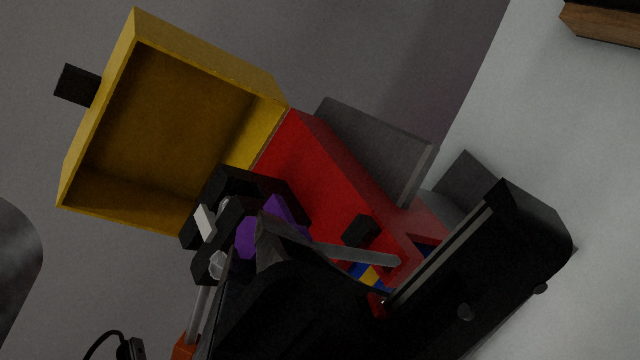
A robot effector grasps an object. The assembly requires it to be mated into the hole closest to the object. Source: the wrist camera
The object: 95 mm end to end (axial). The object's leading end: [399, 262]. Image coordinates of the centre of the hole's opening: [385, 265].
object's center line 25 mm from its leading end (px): [367, 256]
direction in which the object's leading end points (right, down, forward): [0.71, 0.21, 0.68]
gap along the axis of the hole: 1.3 mm
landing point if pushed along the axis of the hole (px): [401, 262]
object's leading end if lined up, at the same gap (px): [383, 265]
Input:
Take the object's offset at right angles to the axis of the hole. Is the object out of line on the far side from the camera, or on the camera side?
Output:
On the camera side, 10.0 mm.
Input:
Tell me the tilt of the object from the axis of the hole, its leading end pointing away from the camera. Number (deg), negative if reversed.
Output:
1.3
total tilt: 1.4 degrees
